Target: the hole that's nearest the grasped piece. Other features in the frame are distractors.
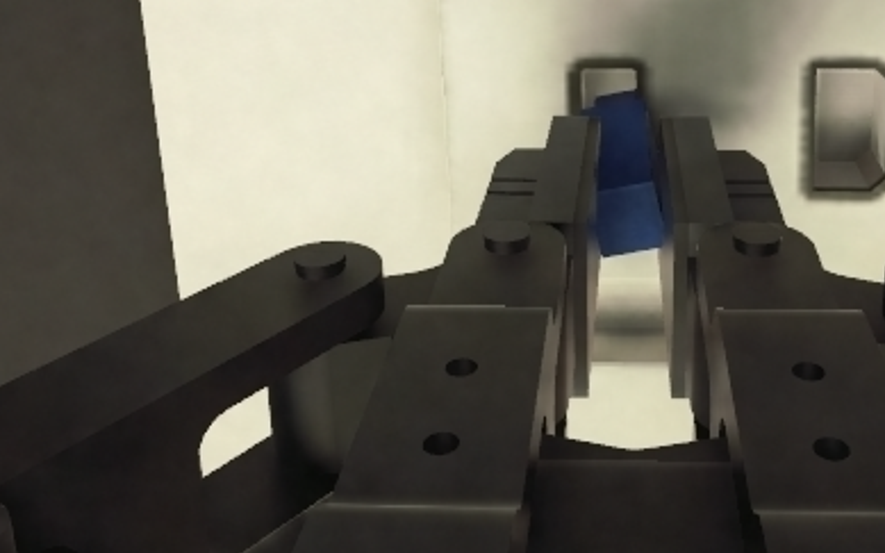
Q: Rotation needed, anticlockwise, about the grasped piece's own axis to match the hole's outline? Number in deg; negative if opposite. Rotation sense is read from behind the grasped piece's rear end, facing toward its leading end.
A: -13
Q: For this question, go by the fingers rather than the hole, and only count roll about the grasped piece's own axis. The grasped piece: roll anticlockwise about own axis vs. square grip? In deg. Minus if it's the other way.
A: 13
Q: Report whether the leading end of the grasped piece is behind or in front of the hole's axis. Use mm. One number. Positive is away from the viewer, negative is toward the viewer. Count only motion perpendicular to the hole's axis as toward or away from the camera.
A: 1.9
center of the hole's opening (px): (609, 131)
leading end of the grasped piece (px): (628, 145)
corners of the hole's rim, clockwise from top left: (581, 70), (637, 70), (637, 190), (582, 190)
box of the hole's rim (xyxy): [581, 70, 637, 190]
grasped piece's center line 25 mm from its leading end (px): (627, 215)
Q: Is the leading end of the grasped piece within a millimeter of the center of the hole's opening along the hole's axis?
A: yes
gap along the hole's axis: 0.7 mm
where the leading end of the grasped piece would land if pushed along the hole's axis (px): (628, 144)
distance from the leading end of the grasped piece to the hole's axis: 3.6 mm
